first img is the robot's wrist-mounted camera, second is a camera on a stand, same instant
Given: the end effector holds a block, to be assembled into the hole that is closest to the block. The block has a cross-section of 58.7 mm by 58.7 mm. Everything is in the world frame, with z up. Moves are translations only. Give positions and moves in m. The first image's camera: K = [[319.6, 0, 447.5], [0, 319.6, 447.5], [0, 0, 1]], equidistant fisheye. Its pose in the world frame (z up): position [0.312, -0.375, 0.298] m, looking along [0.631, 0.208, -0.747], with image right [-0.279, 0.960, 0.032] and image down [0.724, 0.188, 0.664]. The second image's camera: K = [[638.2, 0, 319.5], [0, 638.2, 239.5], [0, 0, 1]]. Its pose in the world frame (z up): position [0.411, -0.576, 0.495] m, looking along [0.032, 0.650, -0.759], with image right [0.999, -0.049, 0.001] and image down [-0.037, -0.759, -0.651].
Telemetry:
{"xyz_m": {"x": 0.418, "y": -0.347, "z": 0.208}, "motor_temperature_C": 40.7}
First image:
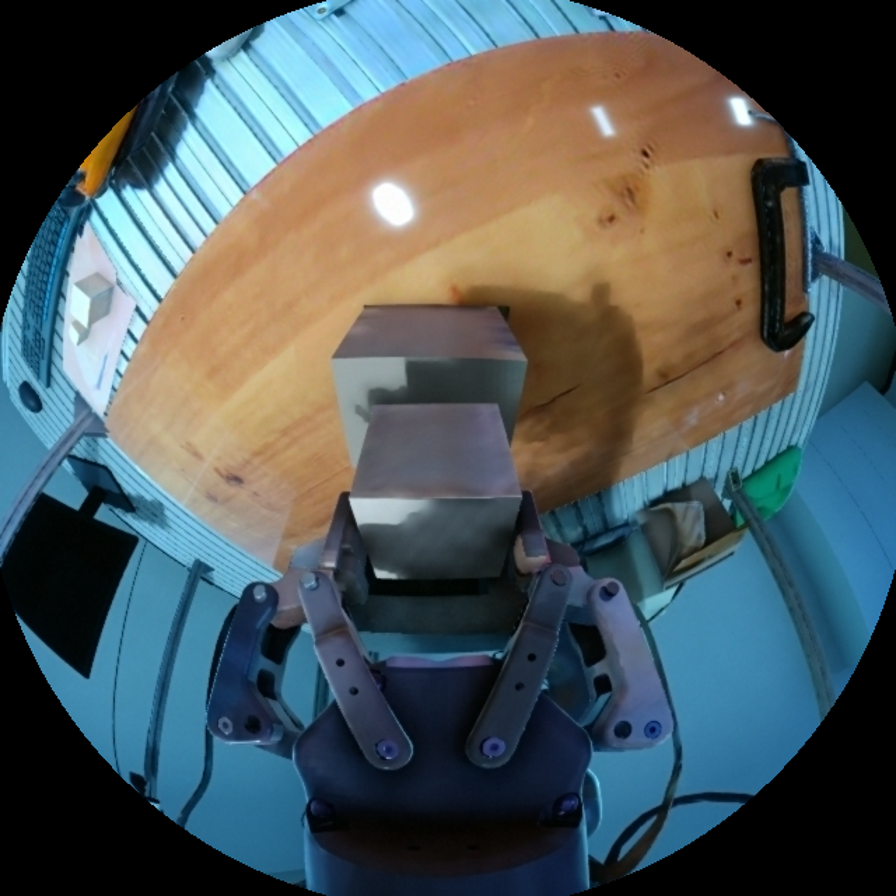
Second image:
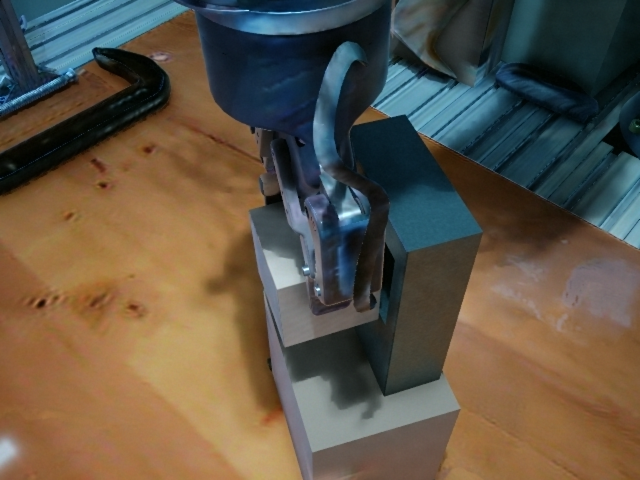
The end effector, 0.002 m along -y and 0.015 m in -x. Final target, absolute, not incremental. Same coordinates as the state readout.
{"x": 0.403, "y": -0.349, "z": 0.208}
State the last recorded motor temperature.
40.7 C
